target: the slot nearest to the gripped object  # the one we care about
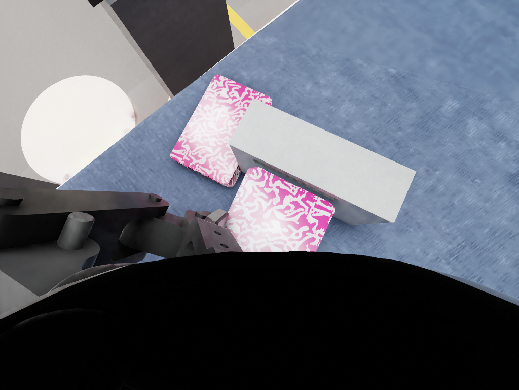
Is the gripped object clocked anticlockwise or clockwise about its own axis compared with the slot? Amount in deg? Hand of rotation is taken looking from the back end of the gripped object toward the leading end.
clockwise, 7°
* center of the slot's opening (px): (294, 179)
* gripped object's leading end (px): (293, 184)
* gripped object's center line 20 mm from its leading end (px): (280, 212)
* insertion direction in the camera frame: [0.45, -0.88, 0.12]
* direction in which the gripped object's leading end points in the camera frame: [0.43, -0.89, 0.13]
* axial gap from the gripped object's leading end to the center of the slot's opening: 2.9 mm
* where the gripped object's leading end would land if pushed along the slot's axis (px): (295, 180)
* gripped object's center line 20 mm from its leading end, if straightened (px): (279, 212)
